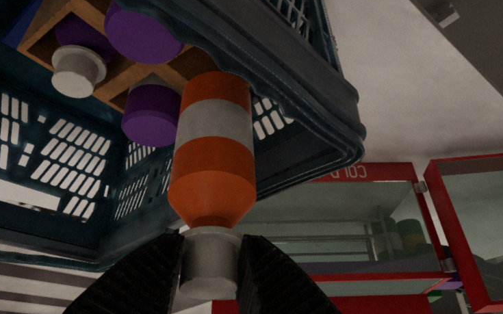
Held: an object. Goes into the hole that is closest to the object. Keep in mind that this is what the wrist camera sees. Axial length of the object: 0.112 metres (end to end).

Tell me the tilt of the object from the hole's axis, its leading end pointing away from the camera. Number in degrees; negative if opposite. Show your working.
Leading end at (216, 95)
50 mm back along its center line: (214, 160)
If it were straight, that would be at (213, 168)
The difference has a component of 6.5 px closer to the camera
At about 1.05 px/mm, that's 6.5 / 1.05 = 6.2 mm
Its tail end leans asin(6.2 / 50) = 7° that way, so its leading end points farther from the camera
Answer: +7
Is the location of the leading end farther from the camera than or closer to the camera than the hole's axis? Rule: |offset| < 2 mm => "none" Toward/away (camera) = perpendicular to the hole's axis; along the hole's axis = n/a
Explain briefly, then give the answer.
Leading end at (216, 95), hole at (217, 68)
Gap along the axis ≈ 27.4 mm
Pushed straight in, it lands at (218, 64)
Its miss has a component of 3.9 px closer to the camera
Scale that way ≈ 1.15 px/mm
Offset = 3.9 / 1.15 = 3.4 mm
Answer: closer
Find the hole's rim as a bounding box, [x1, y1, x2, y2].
[165, 26, 267, 101]
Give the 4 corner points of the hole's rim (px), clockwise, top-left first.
(165, 63), (222, 26), (267, 73), (213, 101)
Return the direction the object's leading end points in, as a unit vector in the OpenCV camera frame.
[-0.05, -0.70, 0.71]
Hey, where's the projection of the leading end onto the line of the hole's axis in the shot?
(216, 99)
